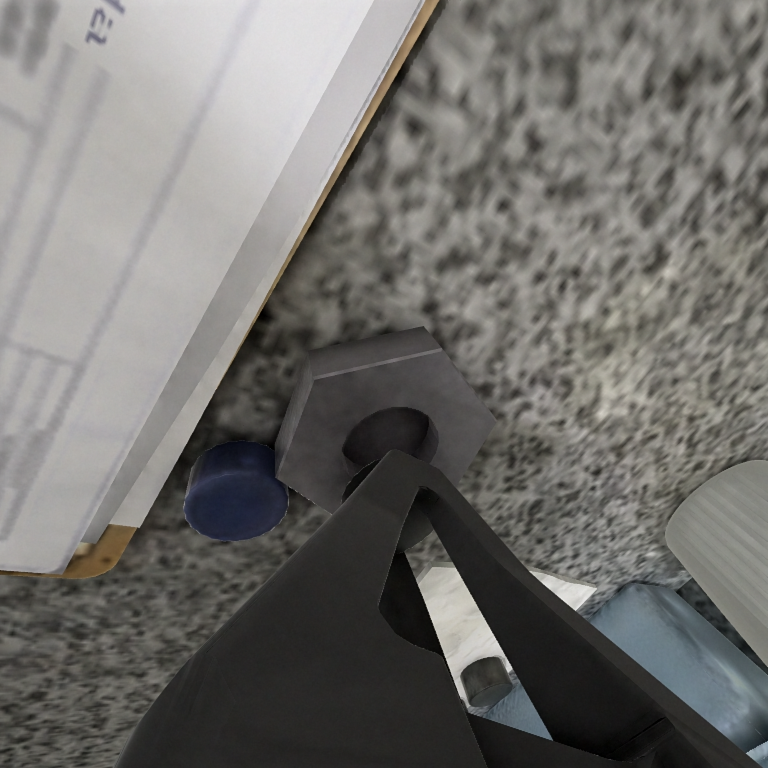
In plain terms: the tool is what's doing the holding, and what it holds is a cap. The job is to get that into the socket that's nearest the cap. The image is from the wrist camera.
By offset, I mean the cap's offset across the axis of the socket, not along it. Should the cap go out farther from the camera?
No
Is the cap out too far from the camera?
Yes
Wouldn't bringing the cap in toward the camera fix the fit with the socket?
Yes
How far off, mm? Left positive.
5.4 mm
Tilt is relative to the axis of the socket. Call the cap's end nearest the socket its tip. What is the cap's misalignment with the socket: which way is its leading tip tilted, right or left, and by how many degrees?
Left, 9 degrees
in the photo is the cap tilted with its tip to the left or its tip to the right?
left
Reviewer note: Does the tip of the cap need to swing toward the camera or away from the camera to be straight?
The tip needs to swing 9° away from the camera.
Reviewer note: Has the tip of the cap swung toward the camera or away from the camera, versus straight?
The tip has swung 9° toward the camera.
